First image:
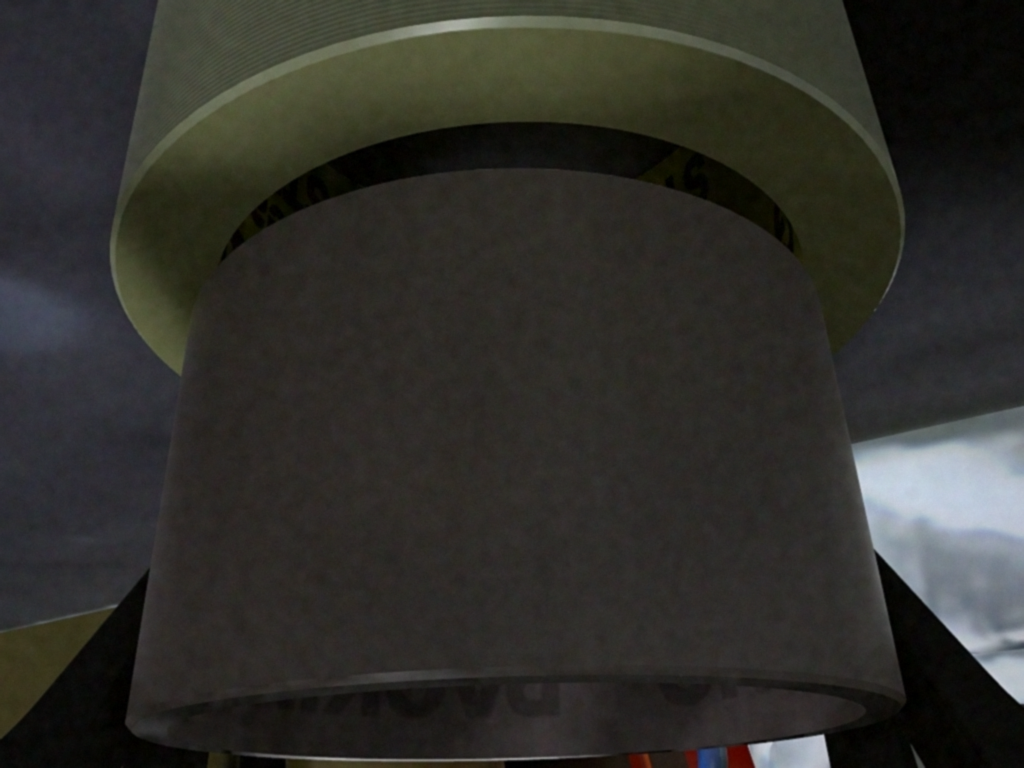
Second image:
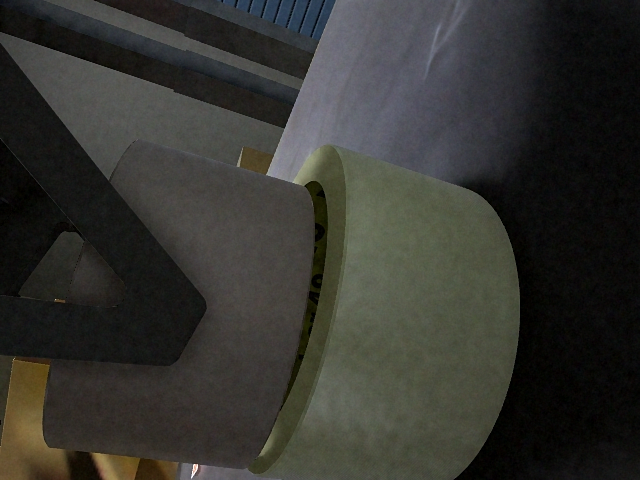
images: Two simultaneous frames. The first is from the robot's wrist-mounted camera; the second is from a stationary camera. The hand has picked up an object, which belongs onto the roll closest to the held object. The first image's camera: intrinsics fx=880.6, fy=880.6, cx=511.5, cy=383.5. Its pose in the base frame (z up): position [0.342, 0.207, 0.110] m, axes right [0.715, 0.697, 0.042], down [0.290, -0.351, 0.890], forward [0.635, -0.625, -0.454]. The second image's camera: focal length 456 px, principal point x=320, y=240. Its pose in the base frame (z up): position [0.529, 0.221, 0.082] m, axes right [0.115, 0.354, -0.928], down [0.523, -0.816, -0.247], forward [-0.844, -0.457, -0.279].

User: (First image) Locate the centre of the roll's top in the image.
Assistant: x=511, y=325

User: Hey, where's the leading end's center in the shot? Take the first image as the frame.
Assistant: x=507, y=366

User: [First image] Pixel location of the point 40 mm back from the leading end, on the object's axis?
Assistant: x=515, y=661

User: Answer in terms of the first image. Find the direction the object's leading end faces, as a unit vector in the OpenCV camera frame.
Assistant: [-0.03, -0.89, 0.45]

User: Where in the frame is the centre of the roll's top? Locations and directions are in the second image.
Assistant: x=280, y=298

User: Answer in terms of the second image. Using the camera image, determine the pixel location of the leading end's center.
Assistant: x=267, y=318

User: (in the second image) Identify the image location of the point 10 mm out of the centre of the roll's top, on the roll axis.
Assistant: x=250, y=291

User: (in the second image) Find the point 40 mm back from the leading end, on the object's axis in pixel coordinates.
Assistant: x=133, y=290

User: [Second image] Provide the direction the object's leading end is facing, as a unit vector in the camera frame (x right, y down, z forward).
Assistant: [0.93, 0.24, 0.27]

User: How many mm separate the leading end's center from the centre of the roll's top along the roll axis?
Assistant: 3 mm

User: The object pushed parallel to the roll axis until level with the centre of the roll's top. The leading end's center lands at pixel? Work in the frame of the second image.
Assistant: x=276, y=319

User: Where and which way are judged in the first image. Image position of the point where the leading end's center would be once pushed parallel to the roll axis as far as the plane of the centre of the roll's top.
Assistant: x=506, y=349

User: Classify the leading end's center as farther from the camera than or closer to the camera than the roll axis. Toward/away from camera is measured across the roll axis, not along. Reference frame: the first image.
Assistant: farther

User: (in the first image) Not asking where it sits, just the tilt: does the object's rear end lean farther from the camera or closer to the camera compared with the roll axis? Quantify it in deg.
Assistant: 0°

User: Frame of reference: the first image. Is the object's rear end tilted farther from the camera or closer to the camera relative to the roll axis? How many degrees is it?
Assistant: 0°

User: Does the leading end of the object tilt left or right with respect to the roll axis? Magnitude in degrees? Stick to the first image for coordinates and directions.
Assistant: right, 1°

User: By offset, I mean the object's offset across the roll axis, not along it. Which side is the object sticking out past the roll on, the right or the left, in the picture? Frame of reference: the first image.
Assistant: left

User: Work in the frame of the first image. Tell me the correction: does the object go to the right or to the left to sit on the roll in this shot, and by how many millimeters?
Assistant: To the right, 1 millimeter
